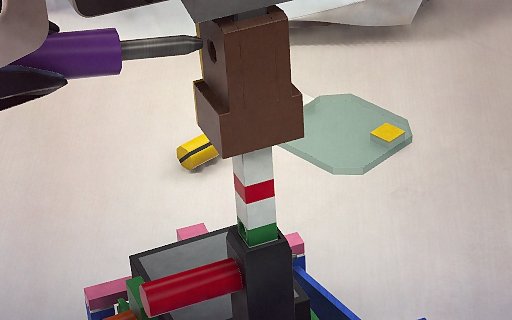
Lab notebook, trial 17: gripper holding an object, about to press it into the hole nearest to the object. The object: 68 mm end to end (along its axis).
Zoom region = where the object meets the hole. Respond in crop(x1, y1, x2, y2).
crop(110, 0, 240, 130)
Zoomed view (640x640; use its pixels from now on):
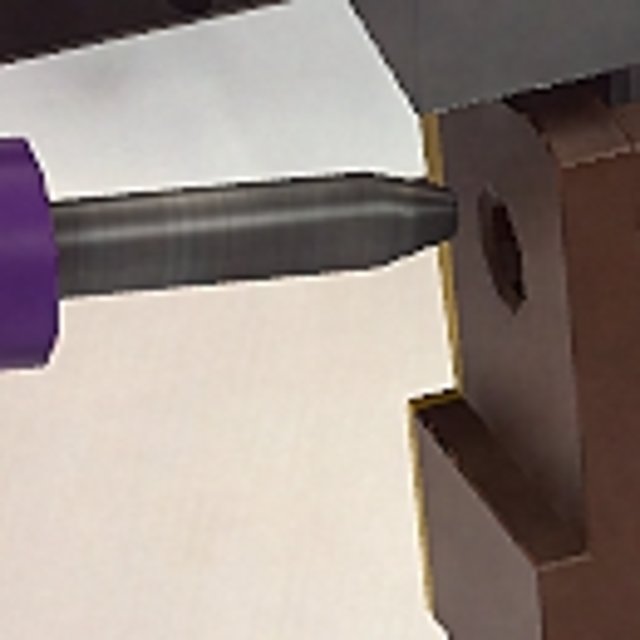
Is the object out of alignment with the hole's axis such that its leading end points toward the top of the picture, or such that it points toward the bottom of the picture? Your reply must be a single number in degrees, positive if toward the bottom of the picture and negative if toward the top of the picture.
+8
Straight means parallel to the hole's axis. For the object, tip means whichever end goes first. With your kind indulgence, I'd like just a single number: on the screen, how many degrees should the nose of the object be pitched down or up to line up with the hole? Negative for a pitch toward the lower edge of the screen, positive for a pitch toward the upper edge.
+8°
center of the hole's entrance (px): (502,248)
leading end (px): (453,212)
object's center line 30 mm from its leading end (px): (38,251)
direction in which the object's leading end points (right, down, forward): [0.96, -0.12, 0.27]
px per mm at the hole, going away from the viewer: 3.9
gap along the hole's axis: 3 mm
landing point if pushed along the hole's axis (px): (488,204)
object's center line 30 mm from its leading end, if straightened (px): (51,310)
